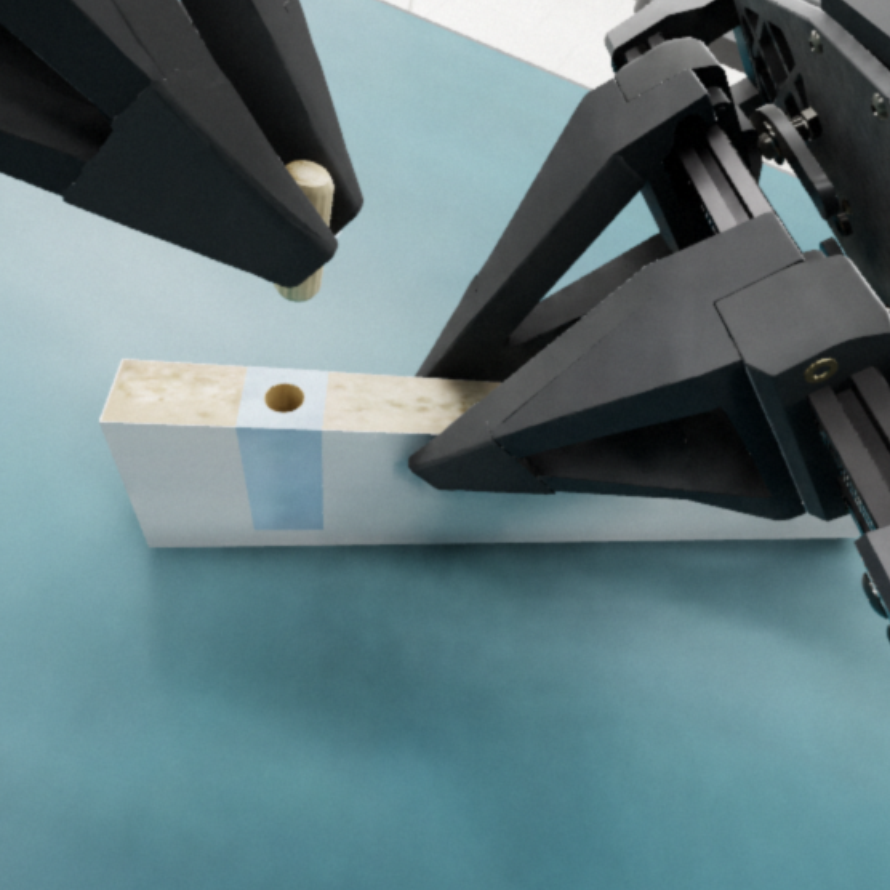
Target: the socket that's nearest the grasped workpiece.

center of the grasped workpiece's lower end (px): (296, 289)
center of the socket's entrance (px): (284, 397)
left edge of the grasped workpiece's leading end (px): (272, 287)
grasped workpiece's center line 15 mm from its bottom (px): (302, 223)
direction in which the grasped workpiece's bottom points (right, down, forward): [-0.34, 0.62, 0.71]
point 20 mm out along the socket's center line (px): (283, 333)
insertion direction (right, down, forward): [-0.28, 0.65, 0.71]
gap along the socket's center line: 3.24 cm
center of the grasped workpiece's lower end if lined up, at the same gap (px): (282, 286)
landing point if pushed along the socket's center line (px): (296, 399)
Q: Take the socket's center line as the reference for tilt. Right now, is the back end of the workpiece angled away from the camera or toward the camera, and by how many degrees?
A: Toward the camera, 1.8 degrees
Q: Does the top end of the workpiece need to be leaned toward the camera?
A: No
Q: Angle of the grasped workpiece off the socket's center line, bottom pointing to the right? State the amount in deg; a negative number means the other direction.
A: -3.4
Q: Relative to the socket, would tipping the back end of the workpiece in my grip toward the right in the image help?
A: No
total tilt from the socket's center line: 3.9 degrees
